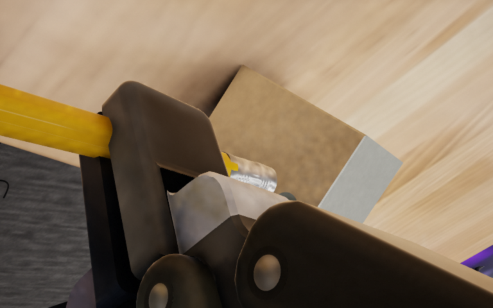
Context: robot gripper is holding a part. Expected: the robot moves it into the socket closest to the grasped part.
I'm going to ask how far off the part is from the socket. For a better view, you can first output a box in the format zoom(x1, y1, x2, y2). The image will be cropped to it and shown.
zoom(160, 38, 430, 308)
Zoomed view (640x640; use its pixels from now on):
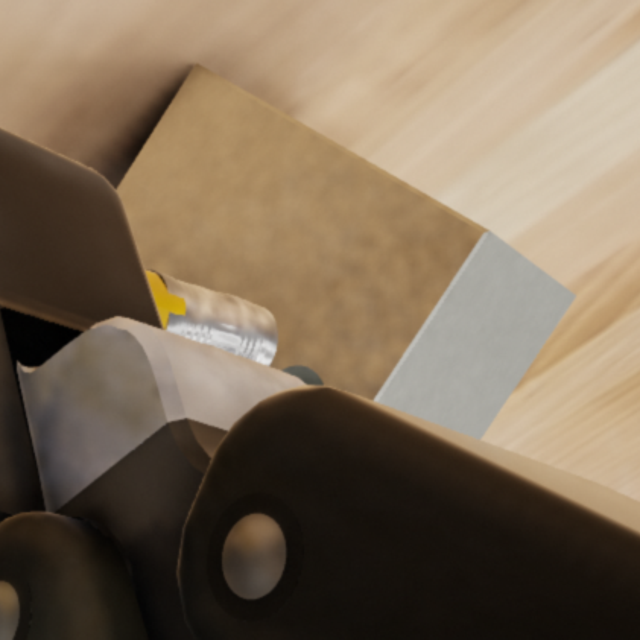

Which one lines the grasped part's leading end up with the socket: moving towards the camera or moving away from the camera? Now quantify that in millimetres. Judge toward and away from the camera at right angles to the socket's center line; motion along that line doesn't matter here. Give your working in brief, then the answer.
Leading end at (249, 342), socket at (291, 404)
Gap along the axis ≈ 34.6 mm
Pushed straight in, it lands at (425, 429)
Its miss has a component of 132.2 px towards the camera
Scale that way ≈ 6.71 px/mm
Offset = 132.2 / 6.71 = 19.7 mm
So: Away, 19.7 mm

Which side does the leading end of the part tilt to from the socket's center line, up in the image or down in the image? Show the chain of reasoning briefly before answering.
Leading end at (249, 342)
10 mm back along its center line: (181, 324)
If it were straight, that would be at (186, 311)
The difference has a component of 13.3 px down in the image
At about 10.75 px/mm, that's 13.3 / 10.75 = 1.2 mm
Its back end leans asin(1.2 / 10) = 7° that way, so its leading end points up in the image
So: Up
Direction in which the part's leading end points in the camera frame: [0.66, 0.21, 0.73]
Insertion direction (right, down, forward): [0.62, 0.33, 0.72]
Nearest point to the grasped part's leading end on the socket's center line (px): (108, 322)
